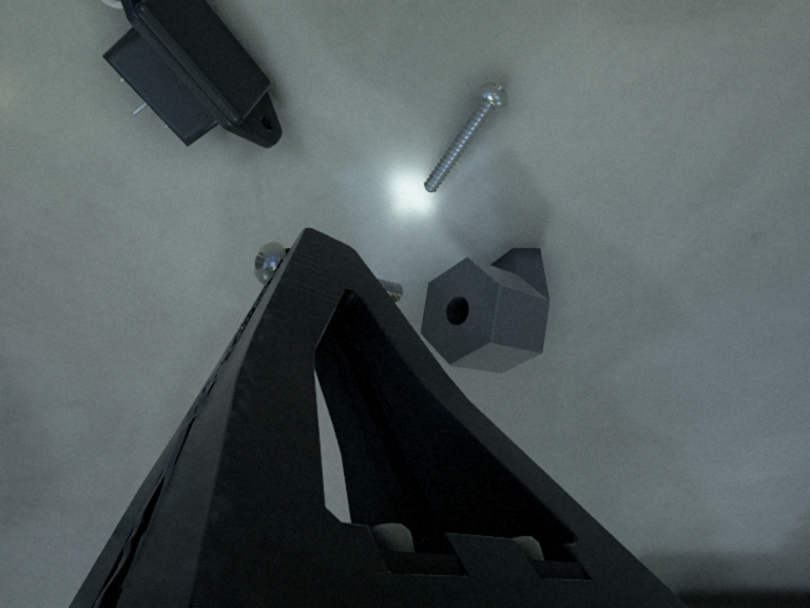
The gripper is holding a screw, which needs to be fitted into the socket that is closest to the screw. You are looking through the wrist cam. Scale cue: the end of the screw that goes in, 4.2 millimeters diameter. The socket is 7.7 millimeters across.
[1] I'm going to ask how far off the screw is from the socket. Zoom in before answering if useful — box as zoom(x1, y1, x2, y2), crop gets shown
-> zoom(330, 150, 560, 380)
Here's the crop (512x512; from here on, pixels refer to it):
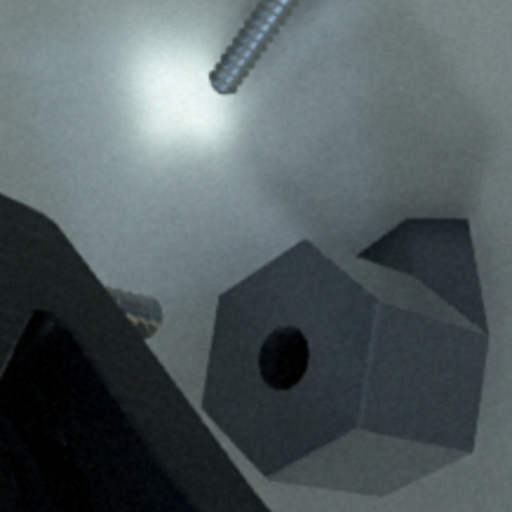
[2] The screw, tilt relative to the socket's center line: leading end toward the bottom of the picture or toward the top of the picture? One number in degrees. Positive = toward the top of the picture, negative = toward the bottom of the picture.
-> +1
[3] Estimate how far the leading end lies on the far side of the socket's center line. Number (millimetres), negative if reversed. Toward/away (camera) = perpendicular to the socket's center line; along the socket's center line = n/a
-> -7.9
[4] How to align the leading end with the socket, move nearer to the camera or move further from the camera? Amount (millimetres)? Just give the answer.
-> 7.9 mm further
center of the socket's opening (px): (283, 358)
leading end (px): (154, 319)
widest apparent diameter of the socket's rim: 66 px
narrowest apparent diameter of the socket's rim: 49 px
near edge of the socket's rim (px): (308, 364)
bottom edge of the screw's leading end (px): (149, 340)
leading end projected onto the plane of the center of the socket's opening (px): (337, 365)
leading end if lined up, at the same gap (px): (101, 313)
